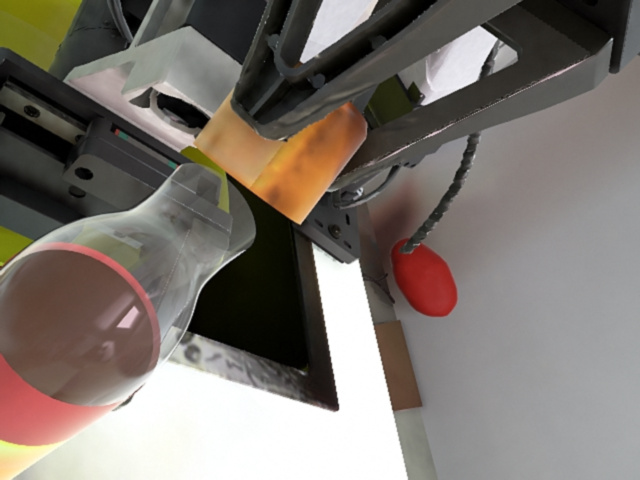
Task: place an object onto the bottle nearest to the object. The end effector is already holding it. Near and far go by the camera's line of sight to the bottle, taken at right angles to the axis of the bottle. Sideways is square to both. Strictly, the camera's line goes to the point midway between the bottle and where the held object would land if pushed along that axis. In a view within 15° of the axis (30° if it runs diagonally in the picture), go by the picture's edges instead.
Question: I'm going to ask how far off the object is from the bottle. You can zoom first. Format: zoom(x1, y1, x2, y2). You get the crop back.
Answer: zoom(140, 50, 370, 280)
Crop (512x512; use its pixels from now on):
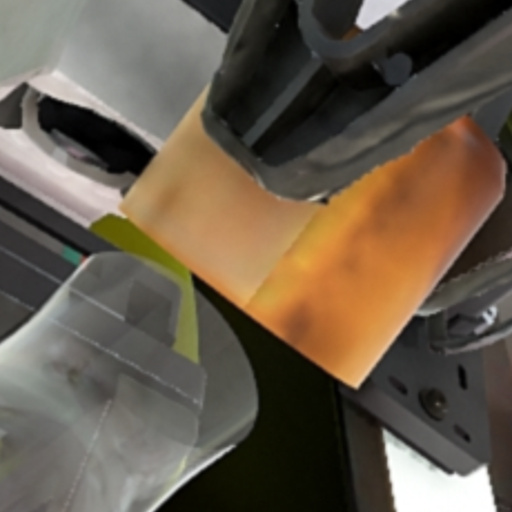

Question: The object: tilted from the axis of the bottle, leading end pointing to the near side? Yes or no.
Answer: yes

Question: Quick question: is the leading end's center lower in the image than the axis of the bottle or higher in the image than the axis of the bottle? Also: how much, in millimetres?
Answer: lower, 1.0 mm

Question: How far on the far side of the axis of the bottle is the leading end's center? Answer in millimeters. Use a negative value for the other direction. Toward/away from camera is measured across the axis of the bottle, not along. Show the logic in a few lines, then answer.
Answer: Leading end at x=239, y=298, bottle at x=168, y=348
Gap along the axis ≈ 9.9 mm
Pushed straight on, it lands at x=181, y=348
Its miss has a component of 9.9 px to the far side
Scale that way ≈ 5.06 px/mm
Offset = 9.9 / 5.06 = 2.0 mm
Answer: +2.0

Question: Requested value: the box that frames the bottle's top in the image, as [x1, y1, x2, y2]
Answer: [69, 251, 258, 449]

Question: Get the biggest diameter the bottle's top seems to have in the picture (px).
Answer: 240 px

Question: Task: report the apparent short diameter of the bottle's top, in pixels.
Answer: 133 px

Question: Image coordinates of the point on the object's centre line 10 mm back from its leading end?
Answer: x=295, y=224

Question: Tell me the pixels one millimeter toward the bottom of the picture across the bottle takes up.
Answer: 9.2

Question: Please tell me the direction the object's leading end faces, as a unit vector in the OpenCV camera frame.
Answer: [-0.61, 0.79, 0.05]

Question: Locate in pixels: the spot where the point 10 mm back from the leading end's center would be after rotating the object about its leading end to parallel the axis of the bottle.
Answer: x=302, y=244
